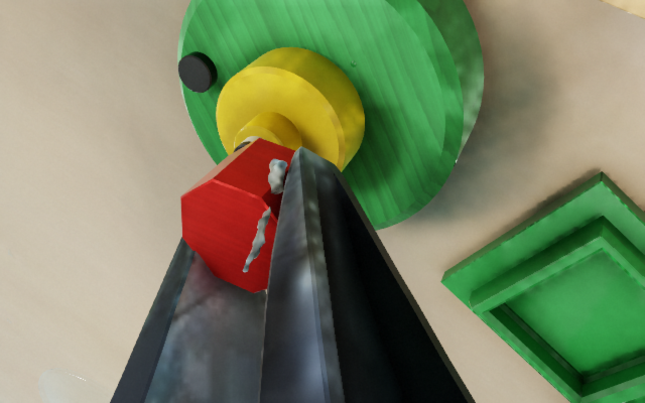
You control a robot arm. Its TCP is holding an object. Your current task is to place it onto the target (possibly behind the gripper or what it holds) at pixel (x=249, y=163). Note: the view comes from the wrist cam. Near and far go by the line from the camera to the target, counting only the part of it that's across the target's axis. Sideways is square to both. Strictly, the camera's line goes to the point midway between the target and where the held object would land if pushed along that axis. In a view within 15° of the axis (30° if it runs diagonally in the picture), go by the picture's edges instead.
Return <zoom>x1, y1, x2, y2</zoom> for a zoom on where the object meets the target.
<zoom>160, 100, 370, 310</zoom>
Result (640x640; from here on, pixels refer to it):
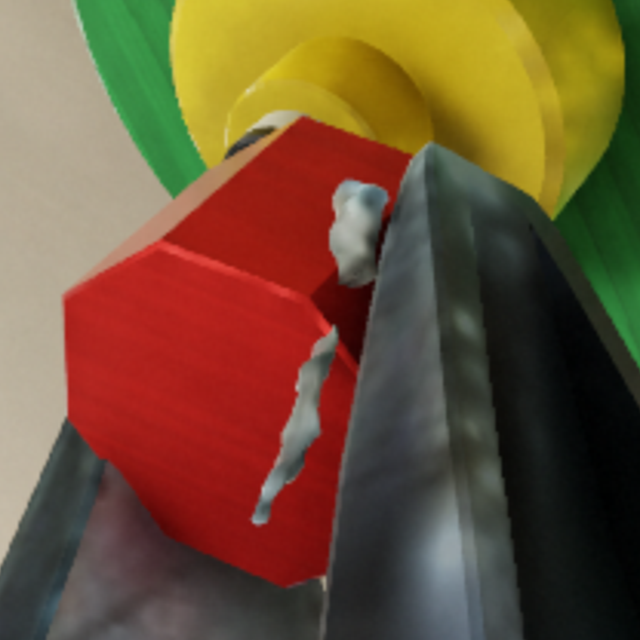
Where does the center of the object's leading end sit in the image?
(360, 282)
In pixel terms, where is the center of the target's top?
(273, 193)
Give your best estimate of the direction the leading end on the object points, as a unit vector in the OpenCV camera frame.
[0.42, -0.51, 0.75]
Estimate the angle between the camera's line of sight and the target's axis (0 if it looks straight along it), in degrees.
44
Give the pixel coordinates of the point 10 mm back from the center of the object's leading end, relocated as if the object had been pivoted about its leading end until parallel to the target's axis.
(274, 379)
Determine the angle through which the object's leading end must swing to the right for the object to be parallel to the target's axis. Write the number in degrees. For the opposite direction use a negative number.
-1
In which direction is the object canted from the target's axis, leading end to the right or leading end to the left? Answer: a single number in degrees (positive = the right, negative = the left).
1
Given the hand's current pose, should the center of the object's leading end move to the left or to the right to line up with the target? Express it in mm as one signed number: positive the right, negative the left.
-7.4
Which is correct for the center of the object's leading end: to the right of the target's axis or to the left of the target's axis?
right
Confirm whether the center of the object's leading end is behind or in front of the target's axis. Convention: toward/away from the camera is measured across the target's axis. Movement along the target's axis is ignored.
in front
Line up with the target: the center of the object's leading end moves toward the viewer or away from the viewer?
away
